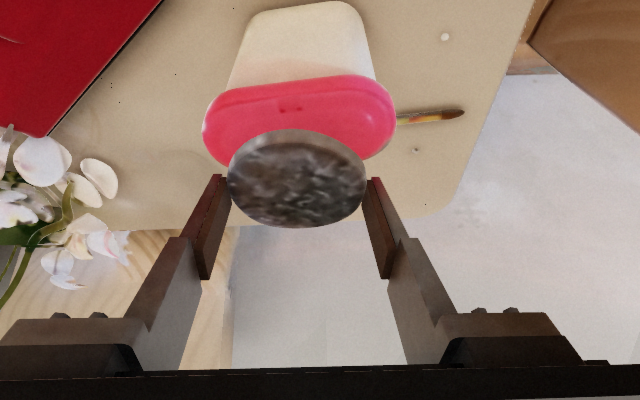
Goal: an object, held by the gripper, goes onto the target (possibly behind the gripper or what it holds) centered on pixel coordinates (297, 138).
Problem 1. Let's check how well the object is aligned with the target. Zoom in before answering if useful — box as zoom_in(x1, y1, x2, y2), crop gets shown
zoom_in(210, 0, 550, 340)
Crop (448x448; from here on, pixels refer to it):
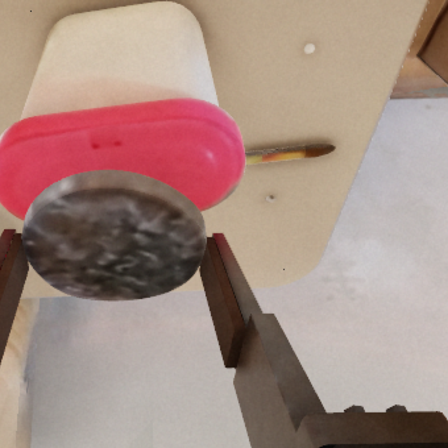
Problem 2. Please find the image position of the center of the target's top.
(114, 182)
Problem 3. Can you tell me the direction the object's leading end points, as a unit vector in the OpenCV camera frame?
[-0.02, -0.83, 0.56]
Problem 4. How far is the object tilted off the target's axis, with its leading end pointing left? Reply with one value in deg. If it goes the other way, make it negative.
1
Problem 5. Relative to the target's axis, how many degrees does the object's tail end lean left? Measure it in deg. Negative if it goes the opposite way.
-1
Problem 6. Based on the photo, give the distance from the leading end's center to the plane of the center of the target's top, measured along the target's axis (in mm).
29.9
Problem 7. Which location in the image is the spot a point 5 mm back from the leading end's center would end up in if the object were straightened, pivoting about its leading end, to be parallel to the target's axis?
(113, 248)
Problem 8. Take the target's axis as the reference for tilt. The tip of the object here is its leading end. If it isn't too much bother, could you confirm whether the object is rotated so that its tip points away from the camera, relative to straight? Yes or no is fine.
No
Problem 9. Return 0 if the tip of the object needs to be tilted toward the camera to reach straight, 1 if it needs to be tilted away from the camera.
1
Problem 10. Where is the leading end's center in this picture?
(113, 237)
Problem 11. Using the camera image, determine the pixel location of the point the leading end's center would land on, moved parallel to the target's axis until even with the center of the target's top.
(116, 181)
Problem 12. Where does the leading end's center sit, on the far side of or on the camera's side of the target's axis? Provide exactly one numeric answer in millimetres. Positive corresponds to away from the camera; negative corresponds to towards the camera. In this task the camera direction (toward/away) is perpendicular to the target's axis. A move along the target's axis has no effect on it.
-0.3
